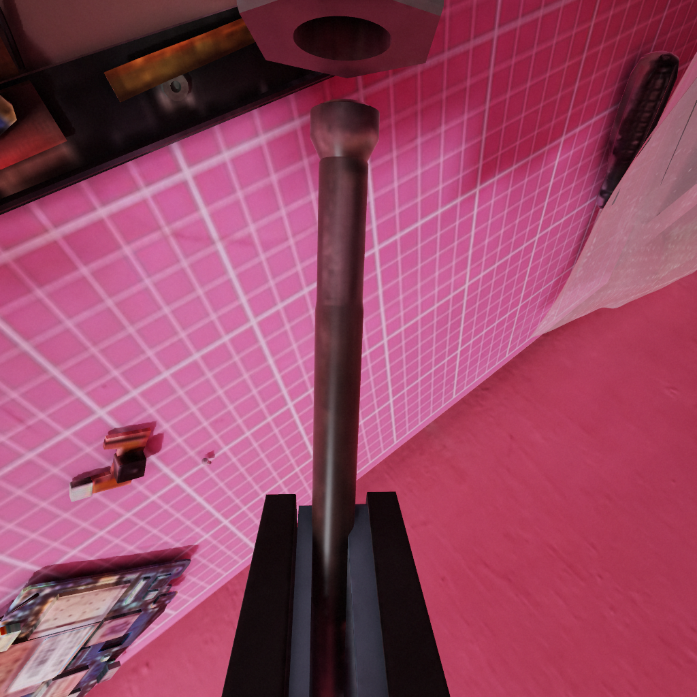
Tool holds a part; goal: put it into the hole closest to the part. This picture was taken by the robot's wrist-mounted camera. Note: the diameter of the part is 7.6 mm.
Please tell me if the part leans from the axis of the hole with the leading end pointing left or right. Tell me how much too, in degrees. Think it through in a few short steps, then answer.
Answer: Leading end at [345, 106]
50 mm back along its center line: [333, 513]
If it were straight, that would be at [334, 510]
The difference has a component of 0.9 px left
At about 7.36 px/mm, that's 0.9 / 7.36 = 0.1 mm
Its rear end leans asin(0.1 / 50) = 0° that way
Final answer: 0°
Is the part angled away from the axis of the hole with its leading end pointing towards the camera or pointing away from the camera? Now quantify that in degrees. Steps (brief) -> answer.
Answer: Leading end at [345, 106]
50 mm back along its center line: [333, 513]
If it were straight, that would be at [334, 510]
The difference has a component of 3.3 px towards the camera
At about 4.46 px/mm, that's 3.3 / 4.46 = 0.7 mm
Its rear end leans asin(0.7 / 50) = 1° that way, so its leading end points away from the camera
Final answer: 1° away
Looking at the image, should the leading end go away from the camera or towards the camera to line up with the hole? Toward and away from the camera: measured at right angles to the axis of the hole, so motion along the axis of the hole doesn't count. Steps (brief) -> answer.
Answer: Leading end at [345, 106], hole at [342, 40]
Gap along the axis ≈ 2.7 mm
Pushed straight in, it lands at [346, 79]
Its miss has a component of 37.8 px away from the camera
Scale that way ≈ 4.1 px/mm
Offset = 37.8 / 4.1 = 9.2 mm
Final answer: towards
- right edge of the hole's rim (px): [391, 43]
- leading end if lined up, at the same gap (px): [341, 75]
